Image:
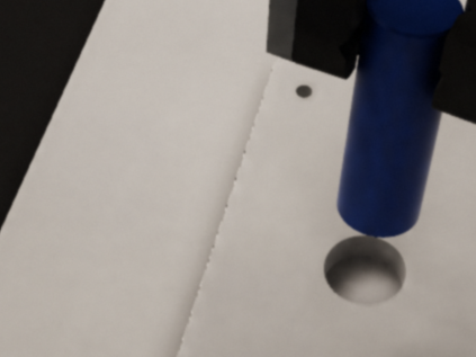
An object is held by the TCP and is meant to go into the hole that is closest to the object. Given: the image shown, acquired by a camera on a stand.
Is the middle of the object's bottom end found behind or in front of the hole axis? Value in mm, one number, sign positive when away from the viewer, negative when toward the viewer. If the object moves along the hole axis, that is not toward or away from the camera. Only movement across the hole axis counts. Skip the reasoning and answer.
-3.7

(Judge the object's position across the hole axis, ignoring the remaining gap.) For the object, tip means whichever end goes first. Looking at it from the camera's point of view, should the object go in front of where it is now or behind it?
behind

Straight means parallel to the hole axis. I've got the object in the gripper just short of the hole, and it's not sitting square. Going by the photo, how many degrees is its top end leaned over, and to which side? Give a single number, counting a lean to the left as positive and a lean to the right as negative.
-2°

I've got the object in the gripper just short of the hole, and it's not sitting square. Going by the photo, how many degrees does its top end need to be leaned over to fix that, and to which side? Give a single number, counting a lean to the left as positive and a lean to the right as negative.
2°

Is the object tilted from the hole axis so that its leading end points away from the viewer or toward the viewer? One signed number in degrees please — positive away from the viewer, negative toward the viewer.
-7

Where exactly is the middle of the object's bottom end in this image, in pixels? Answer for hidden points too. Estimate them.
[378, 207]

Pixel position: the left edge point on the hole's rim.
[324, 263]

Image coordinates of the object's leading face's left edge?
[336, 201]

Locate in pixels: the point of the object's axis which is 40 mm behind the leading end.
[407, 47]

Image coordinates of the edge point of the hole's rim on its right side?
[406, 274]

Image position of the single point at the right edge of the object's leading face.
[419, 214]

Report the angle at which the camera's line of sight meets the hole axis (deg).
34°

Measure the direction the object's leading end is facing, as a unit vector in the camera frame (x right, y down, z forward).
[-0.09, 0.68, 0.73]

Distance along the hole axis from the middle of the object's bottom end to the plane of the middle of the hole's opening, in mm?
27.3 mm

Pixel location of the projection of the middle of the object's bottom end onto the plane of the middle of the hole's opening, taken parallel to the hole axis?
[367, 284]
